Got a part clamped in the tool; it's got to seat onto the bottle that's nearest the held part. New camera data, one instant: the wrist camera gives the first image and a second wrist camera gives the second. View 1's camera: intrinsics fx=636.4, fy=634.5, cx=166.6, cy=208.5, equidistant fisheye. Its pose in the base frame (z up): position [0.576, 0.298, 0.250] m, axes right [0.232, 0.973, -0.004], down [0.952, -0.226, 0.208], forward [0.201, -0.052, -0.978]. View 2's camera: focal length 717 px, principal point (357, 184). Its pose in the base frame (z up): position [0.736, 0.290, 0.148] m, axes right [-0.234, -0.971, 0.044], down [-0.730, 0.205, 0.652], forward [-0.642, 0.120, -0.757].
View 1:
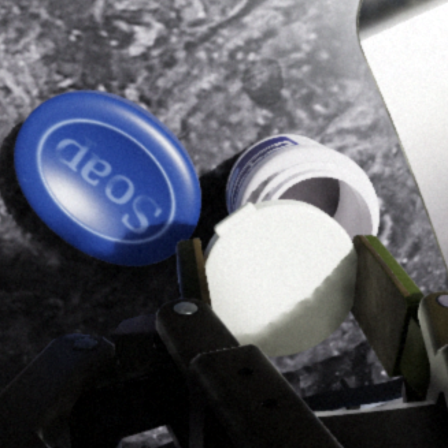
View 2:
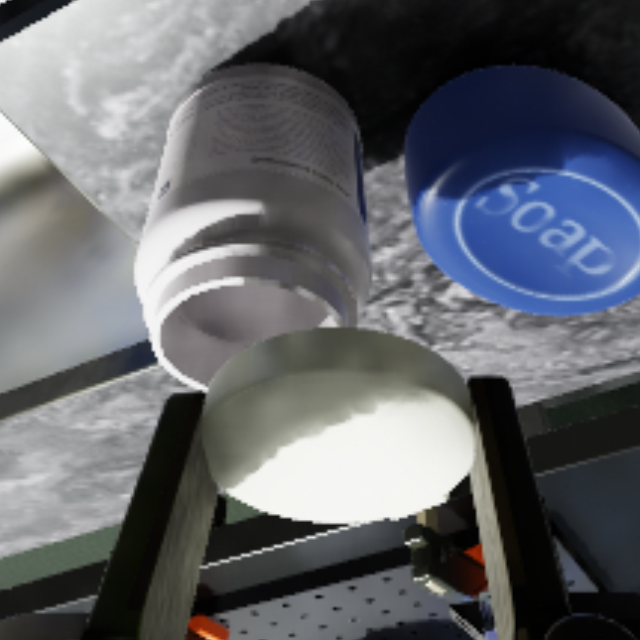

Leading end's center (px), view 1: (277, 275)
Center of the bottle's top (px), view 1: (319, 231)
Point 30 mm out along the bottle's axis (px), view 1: (345, 258)
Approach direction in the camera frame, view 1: [0.00, -0.21, 0.98]
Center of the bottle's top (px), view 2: (250, 343)
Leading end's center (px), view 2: (338, 413)
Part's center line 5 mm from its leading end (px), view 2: (338, 440)
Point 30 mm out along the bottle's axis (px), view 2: (237, 499)
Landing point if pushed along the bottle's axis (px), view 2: (335, 315)
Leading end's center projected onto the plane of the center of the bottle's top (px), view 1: (266, 255)
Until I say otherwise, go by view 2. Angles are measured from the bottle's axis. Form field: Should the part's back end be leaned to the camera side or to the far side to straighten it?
The back end should be leaned 2° to the far side.
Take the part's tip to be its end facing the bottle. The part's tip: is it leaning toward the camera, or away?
away
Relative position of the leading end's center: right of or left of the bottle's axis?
Right
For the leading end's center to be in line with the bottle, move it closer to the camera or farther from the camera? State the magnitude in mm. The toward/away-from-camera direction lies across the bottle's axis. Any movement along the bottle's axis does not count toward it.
8.7 mm farther
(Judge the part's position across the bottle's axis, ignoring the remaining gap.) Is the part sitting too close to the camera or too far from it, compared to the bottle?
Too close
